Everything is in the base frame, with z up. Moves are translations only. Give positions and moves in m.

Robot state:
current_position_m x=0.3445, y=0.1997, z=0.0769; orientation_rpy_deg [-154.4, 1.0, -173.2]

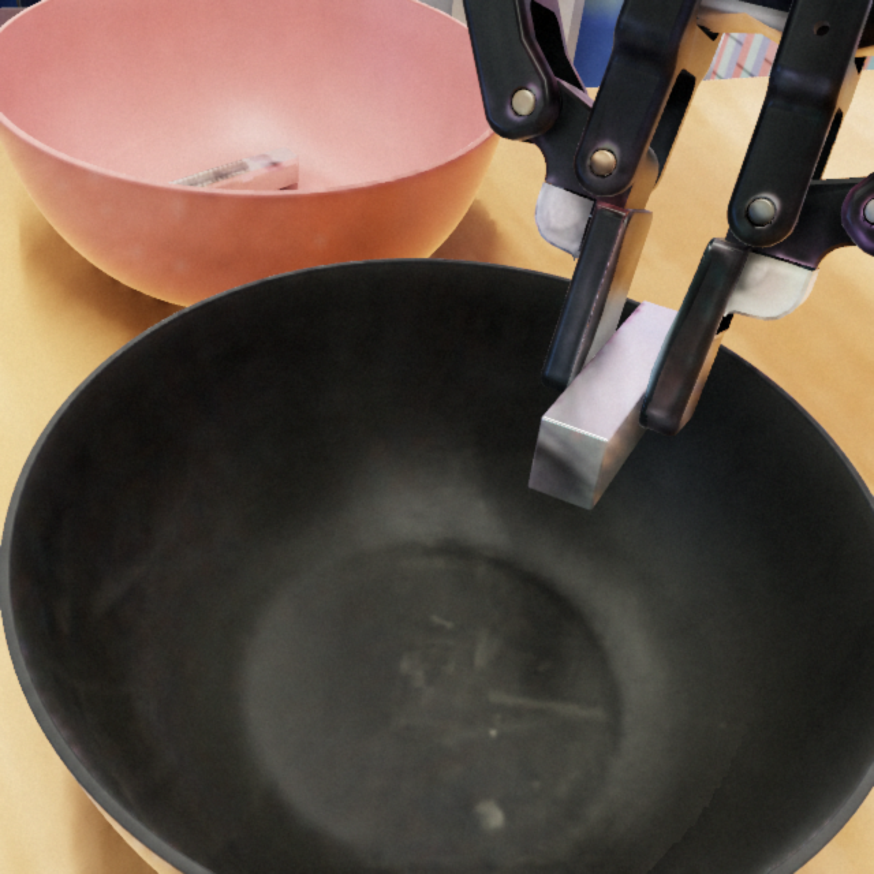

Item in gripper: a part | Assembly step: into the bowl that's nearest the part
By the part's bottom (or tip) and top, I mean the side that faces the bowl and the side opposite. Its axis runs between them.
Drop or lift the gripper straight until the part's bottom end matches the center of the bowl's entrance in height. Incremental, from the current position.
x=0.0000, y=0.0000, z=-0.0039

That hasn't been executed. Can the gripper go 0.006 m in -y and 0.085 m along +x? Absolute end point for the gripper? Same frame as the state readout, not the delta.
x=0.4295, y=0.1937, z=0.0769
